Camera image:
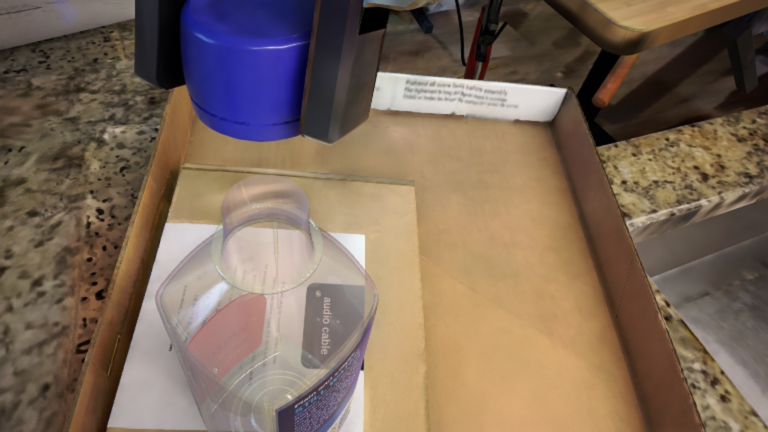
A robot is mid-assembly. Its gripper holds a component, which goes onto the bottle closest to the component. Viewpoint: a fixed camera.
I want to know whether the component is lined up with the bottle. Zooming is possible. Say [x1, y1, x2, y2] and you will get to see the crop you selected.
[80, 0, 480, 400]
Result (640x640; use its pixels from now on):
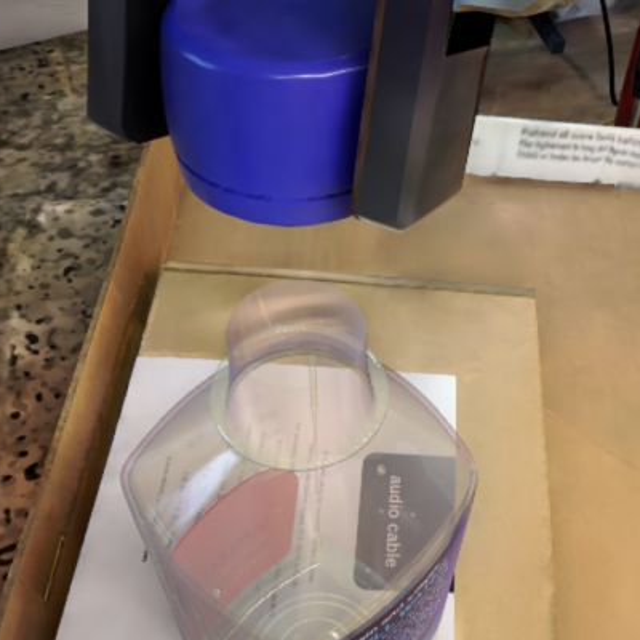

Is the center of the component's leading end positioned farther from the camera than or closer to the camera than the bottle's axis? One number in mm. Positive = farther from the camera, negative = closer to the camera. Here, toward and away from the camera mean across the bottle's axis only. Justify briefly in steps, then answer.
Leading end at (292, 164), bottle at (297, 330)
Gap along the axis ≈ 32.8 mm
Pushed straight on, it lands at (299, 313)
Its miss has a component of 16.1 px farther from the camera
Scale that way ≈ 4.66 px/mm
Offset = 16.1 / 4.66 = 3.5 mm
So: 3.5

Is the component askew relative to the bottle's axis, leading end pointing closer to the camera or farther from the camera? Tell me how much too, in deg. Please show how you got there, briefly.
If it were straight, the component would be seen about 49° from end-on
It's seen about 57° from end-on
Its rear end leans 57 - 49 = 8° farther from the camera, so its leading end points closer to the camera
So: 8° closer
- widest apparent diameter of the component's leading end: 220 px
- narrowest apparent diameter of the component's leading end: 121 px
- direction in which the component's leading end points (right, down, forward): [-0.11, 0.71, 0.70]
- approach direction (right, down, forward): [-0.14, 0.60, 0.78]
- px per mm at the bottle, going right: 6.2
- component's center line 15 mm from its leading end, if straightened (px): (287, 72)
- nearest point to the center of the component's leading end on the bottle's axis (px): (288, 181)
